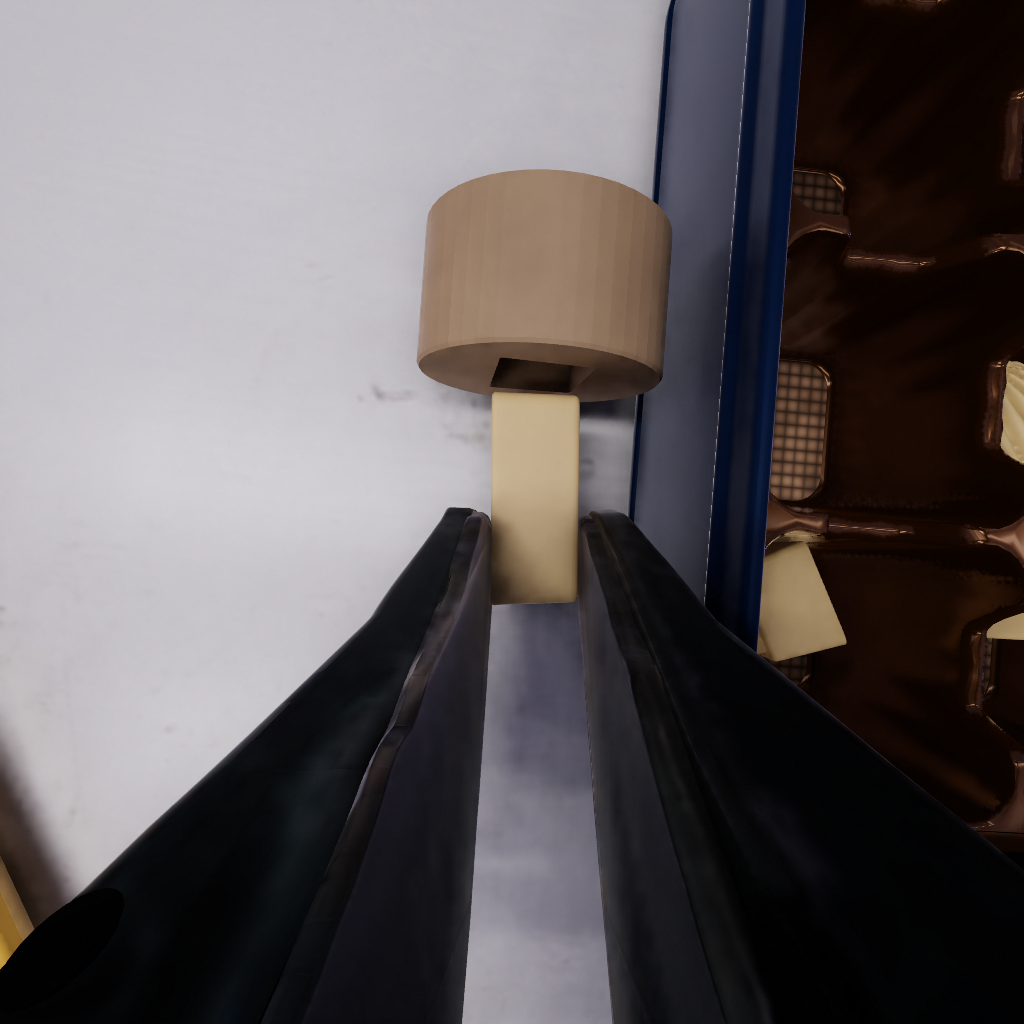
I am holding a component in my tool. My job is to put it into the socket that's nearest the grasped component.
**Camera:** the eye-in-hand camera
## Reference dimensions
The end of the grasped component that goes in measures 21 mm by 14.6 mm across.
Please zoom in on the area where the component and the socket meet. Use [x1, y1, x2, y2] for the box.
[350, 260, 740, 650]
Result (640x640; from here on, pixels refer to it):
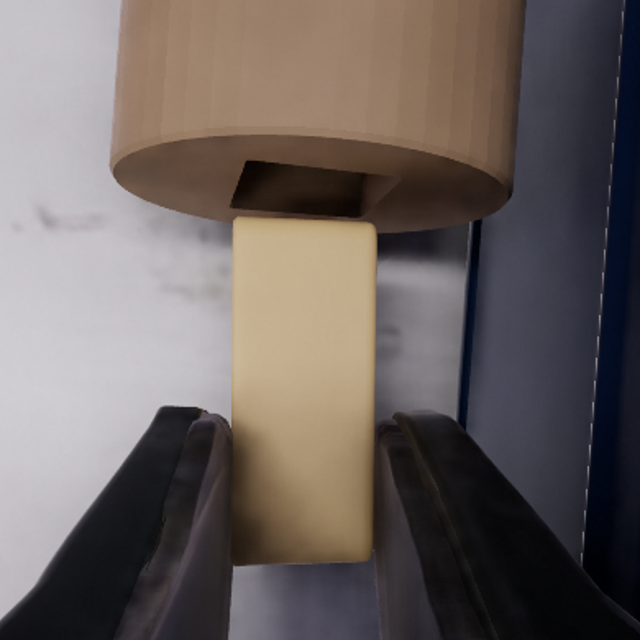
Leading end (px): [307, 229]
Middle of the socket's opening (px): [308, 193]
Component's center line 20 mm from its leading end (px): [306, 411]
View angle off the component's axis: 81°
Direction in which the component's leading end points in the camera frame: [0.00, -1.00, -0.03]
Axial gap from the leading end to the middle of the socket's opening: 3.0 mm
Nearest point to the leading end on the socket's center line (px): [306, 222]
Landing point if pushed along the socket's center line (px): [309, 202]
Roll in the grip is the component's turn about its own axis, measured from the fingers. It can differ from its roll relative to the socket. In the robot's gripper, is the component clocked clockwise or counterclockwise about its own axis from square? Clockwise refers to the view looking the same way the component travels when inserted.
Counterclockwise
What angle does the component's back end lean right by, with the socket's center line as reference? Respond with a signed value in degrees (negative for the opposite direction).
4
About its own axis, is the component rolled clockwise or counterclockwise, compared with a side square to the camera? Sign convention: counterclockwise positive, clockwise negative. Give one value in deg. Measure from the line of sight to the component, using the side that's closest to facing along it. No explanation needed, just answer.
1
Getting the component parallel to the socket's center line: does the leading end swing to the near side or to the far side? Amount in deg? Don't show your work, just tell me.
2° to the far side
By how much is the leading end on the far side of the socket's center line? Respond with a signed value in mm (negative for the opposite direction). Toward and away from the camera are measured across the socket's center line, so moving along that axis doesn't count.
3.9
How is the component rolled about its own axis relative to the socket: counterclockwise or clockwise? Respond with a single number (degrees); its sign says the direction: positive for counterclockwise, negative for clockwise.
10
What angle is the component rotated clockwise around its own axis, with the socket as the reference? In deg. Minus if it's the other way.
-10
